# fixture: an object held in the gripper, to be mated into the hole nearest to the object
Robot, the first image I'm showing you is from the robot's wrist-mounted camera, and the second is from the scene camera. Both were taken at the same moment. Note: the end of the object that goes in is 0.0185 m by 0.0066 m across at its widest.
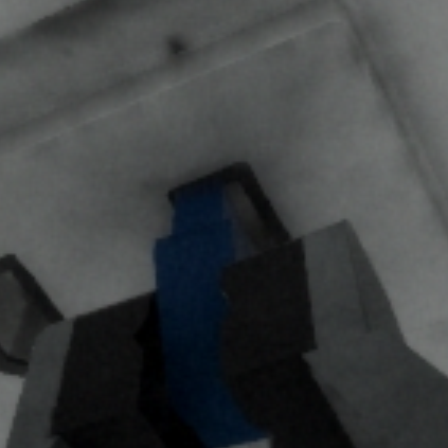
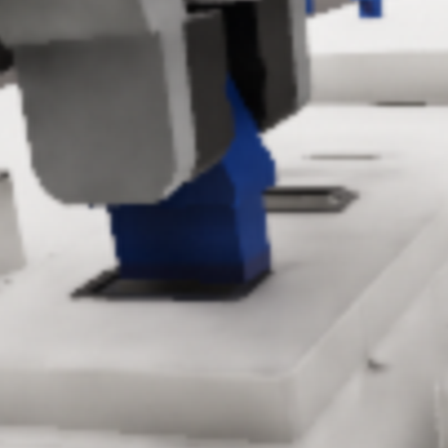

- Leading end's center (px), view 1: (222, 236)
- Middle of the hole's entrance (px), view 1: (244, 242)
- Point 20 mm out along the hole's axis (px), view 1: (245, 366)
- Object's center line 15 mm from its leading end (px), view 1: (223, 327)
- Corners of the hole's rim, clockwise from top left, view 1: (186, 198), (238, 179), (299, 283), (250, 300)
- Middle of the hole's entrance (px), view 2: (169, 283)
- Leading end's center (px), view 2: (195, 271)
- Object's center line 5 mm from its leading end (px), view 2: (188, 232)
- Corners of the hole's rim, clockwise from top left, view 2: (86, 293), (116, 272), (254, 273), (228, 295)
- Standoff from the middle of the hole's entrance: 0.8 mm
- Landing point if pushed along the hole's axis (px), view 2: (195, 278)
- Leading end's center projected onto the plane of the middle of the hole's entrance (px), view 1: (223, 232)
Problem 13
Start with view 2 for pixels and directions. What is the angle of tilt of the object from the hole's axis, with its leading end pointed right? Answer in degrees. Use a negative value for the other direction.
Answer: +1.8
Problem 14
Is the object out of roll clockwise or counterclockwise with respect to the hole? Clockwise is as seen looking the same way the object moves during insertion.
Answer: Clockwise
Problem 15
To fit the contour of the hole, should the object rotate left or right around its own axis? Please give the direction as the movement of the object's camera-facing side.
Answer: Right
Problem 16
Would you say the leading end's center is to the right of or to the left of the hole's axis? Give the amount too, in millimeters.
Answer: Right, 3.3 mm
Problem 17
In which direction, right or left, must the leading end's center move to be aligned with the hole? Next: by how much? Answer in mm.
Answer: Left, 3.3 mm
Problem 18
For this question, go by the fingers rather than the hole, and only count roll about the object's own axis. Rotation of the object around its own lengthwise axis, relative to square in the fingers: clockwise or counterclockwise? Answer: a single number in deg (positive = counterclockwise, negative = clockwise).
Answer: -5.4
